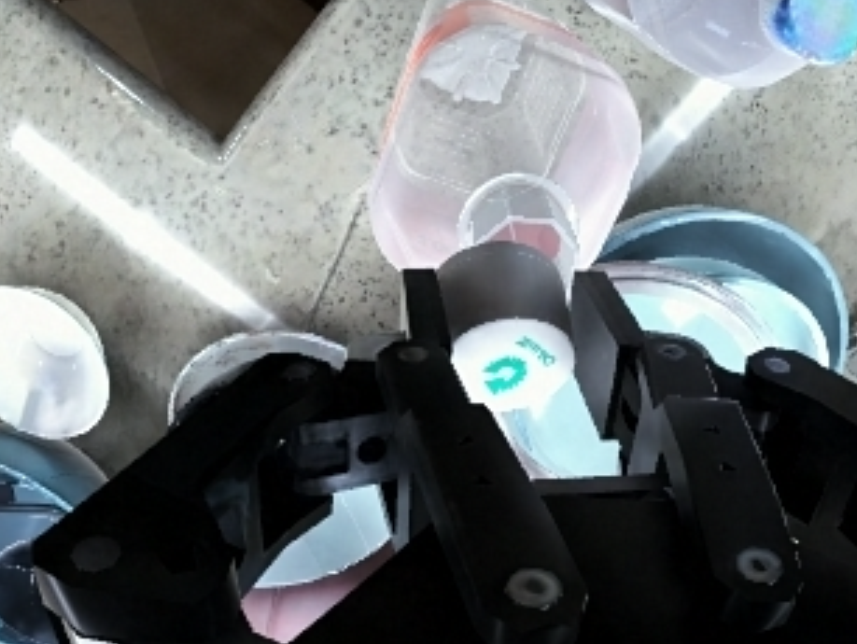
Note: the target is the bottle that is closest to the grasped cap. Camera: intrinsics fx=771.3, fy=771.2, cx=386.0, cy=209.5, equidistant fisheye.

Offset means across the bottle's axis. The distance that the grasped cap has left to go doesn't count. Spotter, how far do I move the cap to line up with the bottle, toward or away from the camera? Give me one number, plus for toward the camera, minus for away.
+2.4 mm
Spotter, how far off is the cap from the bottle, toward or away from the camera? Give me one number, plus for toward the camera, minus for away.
-2.4 mm
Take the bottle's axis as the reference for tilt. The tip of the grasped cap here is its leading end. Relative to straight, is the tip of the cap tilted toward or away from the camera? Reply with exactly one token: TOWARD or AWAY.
TOWARD
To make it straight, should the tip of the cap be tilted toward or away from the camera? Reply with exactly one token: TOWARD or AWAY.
AWAY
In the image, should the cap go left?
No
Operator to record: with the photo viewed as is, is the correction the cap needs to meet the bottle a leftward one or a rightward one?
Rightward
